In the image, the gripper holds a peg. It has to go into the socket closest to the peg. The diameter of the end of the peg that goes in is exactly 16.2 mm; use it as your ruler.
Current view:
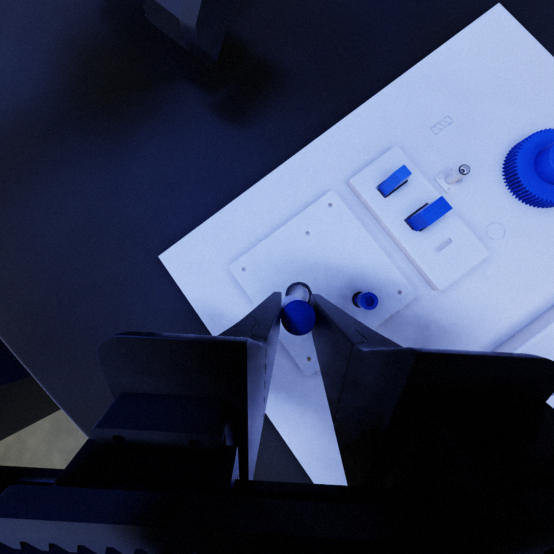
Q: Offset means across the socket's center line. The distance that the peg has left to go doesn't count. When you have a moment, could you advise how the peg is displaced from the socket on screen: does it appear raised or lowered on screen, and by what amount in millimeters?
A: Lowered, 7.2 mm

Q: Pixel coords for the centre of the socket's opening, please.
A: (298, 295)

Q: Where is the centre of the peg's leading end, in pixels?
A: (291, 306)

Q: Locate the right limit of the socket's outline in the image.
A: (309, 295)

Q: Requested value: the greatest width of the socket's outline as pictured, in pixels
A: 21

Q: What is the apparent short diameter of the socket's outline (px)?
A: 21

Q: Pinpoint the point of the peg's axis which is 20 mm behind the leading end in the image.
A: (293, 310)

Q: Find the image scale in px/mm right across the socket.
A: 1.2

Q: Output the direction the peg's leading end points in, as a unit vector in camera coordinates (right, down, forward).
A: [0.00, 0.05, 1.00]

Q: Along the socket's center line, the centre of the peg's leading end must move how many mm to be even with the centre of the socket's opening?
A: Unclear from nearly end-on: about 19 to 37 mm. A side view would settle it.

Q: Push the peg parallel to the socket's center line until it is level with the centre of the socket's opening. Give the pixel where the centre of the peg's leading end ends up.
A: (290, 304)

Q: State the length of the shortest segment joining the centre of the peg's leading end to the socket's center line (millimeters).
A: 9.8
